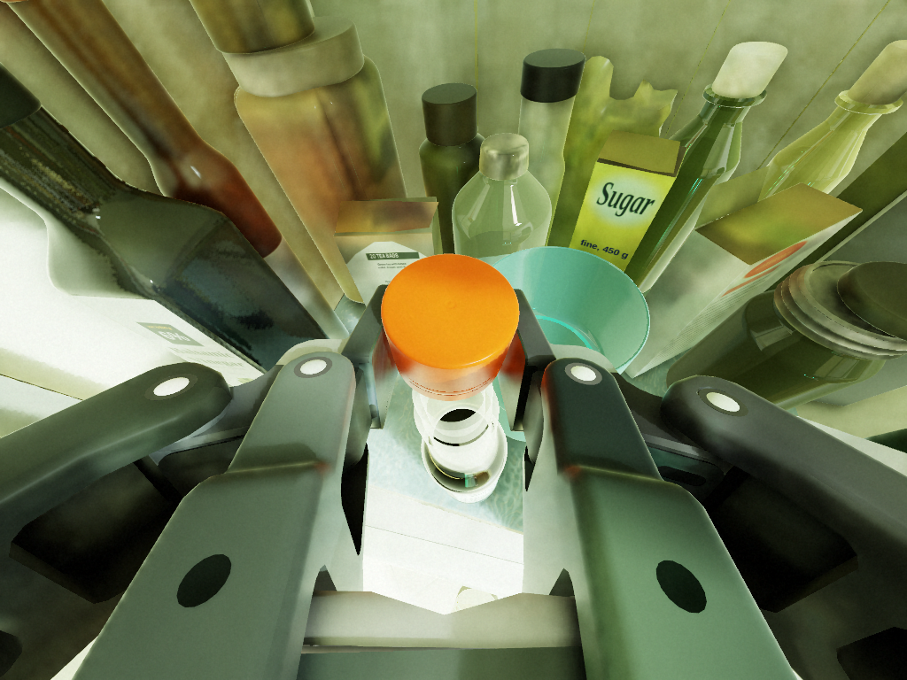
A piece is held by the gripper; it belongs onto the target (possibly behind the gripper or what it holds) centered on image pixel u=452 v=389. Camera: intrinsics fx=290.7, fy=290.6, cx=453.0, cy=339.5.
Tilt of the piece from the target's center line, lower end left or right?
left
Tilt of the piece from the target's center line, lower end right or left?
left
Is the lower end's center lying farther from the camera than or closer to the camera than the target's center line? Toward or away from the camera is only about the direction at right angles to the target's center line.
farther
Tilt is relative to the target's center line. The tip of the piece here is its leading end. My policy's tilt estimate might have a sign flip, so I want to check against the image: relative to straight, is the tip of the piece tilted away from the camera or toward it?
The tip is tilted away from the camera.
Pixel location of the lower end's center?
(448, 348)
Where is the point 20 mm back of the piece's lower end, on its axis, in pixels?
(450, 309)
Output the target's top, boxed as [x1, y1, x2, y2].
[412, 354, 493, 430]
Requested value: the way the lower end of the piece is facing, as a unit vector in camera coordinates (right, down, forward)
[-0.03, 0.47, 0.88]
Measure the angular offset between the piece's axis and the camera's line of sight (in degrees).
27 deg
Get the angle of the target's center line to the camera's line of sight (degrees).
23 deg
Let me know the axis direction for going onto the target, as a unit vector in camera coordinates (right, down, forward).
[0.08, 0.54, 0.84]
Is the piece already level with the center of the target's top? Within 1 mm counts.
no
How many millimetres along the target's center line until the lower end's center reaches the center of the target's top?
14 mm
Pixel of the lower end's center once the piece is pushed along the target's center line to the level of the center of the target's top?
(452, 370)
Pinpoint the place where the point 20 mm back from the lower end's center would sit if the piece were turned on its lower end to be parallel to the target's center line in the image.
(441, 304)
